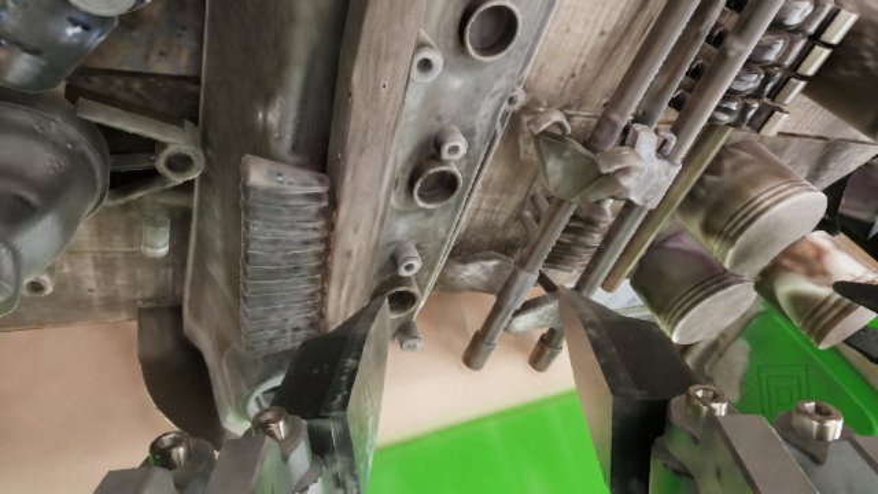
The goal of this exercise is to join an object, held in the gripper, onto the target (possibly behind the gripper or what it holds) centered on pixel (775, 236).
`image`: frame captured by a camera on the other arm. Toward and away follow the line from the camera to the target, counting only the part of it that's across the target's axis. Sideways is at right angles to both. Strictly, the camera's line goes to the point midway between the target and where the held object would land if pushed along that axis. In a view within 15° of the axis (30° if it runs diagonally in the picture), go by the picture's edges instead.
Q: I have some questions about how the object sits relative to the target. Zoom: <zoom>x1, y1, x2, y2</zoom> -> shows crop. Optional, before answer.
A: <zoom>658, 140, 878, 360</zoom>
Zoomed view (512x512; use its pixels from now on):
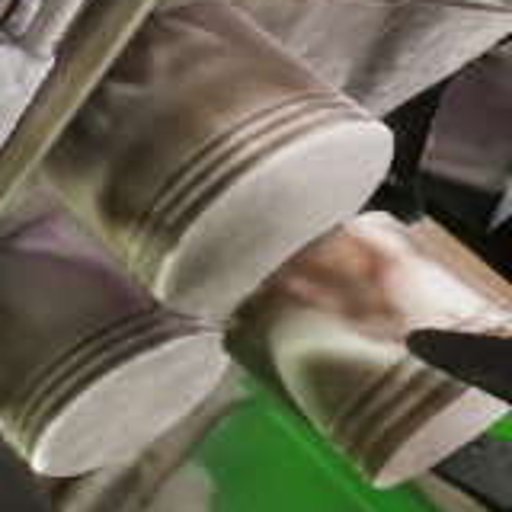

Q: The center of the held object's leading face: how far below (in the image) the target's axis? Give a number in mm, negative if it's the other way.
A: 6

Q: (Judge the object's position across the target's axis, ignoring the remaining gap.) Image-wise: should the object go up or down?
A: Up

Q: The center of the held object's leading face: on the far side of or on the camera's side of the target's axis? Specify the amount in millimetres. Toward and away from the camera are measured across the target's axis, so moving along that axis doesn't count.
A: Unclear from this view: probably between 9 mm to the camera's side and 2 mm to the far side. A closer look or another angle would help.

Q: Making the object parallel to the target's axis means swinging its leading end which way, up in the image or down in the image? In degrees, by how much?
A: Up, 4°

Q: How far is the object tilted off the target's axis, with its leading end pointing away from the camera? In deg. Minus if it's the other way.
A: -3

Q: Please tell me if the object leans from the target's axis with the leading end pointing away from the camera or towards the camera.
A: Towards
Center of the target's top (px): x=273, y=224
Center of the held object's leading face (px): x=303, y=284
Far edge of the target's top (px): x=308, y=257
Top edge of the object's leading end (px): x=387, y=213
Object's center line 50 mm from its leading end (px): x=460, y=413
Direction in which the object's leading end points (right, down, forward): [-0.42, -0.66, 0.62]
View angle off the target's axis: 69°
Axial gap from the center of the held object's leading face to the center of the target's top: 20 mm
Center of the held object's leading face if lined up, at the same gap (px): x=326, y=272
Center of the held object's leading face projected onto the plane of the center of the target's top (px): x=251, y=236
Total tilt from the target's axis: 5°
